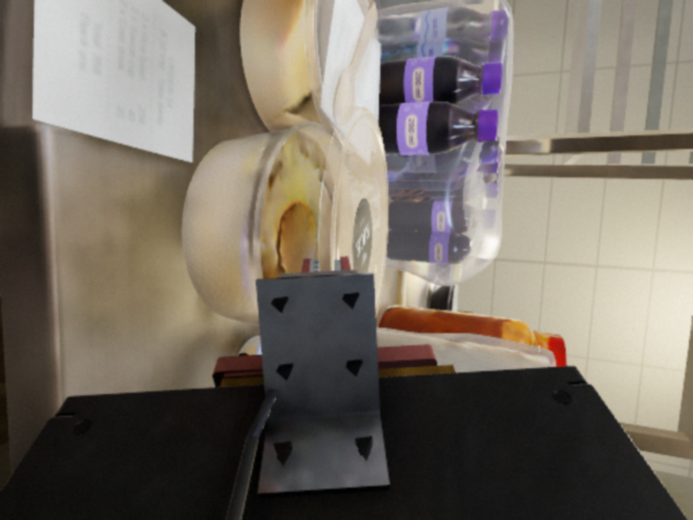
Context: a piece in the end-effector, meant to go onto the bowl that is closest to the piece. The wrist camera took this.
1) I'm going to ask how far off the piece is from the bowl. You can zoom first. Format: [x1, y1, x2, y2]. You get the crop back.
[90, 0, 500, 410]
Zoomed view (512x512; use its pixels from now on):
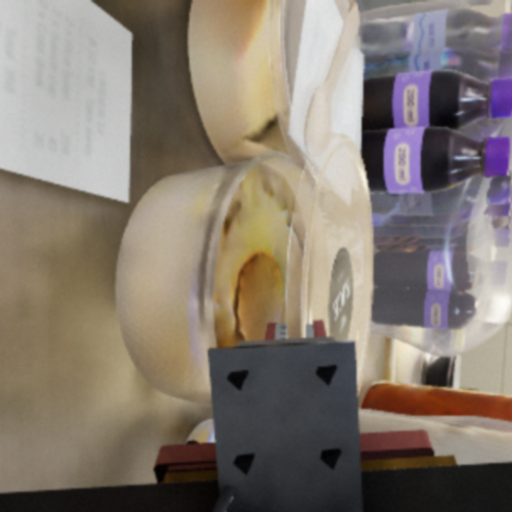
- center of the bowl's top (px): (285, 291)
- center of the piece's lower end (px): (335, 290)
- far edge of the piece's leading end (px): (363, 292)
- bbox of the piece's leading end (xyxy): [285, 131, 363, 443]
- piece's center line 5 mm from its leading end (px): (345, 291)
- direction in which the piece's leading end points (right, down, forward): [-0.96, -0.06, 0.26]
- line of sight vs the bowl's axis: 65°
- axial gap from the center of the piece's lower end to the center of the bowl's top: 32 mm
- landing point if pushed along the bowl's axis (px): (276, 288)
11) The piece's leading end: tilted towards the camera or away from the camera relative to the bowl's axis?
towards
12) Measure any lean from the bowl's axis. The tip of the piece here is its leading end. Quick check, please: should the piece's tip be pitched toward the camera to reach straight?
No
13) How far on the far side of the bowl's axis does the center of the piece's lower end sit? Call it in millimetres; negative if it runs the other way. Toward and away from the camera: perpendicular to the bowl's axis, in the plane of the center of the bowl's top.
-11
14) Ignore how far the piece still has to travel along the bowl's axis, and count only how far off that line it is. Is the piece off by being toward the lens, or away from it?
Toward the lens, 11 mm.
